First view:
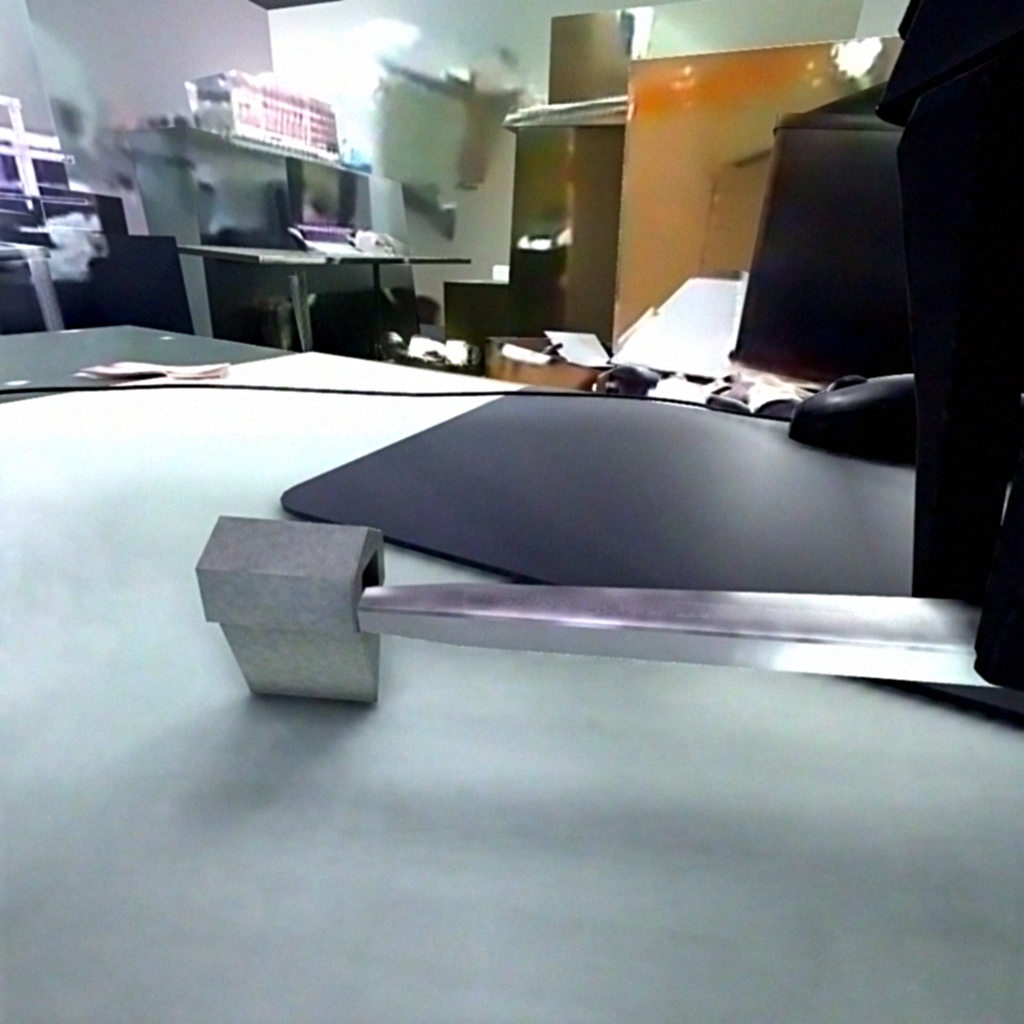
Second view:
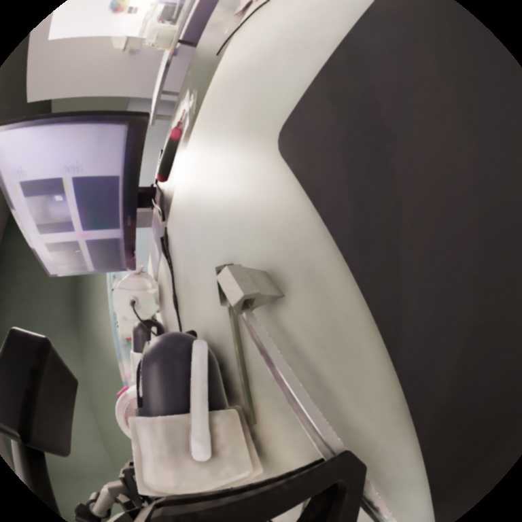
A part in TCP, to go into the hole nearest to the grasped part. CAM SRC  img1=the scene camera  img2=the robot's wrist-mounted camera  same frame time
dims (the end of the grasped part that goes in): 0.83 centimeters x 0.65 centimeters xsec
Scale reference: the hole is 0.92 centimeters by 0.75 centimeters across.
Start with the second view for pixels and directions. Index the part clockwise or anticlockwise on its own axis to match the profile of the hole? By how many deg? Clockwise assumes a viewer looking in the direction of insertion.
5° clockwise
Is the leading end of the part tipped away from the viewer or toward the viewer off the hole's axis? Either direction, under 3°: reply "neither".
neither
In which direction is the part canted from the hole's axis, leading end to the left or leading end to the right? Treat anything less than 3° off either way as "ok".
ok
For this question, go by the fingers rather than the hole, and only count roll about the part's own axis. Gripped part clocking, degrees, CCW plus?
+7°
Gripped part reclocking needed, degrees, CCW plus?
-7°
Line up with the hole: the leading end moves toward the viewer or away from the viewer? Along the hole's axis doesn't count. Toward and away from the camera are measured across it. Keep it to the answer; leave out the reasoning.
Toward
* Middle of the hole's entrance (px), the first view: [370, 579]
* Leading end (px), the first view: [363, 608]
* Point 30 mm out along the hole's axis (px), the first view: [545, 592]
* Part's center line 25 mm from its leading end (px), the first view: [520, 616]
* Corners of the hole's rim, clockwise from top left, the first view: [377, 547], [379, 583], [364, 612], [361, 574]
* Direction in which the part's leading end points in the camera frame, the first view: [-1.00, -0.05, 0.03]
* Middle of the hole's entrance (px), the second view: [248, 304]
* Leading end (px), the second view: [246, 313]
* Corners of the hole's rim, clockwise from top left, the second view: [244, 299], [256, 297], [251, 308], [240, 310]
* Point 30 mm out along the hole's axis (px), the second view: [275, 346]
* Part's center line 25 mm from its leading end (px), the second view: [266, 348]
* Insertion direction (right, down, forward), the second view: [-0.48, -0.61, 0.63]
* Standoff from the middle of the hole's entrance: 0.9 mm
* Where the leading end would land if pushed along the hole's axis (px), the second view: [245, 312]
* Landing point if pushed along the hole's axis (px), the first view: [357, 608]
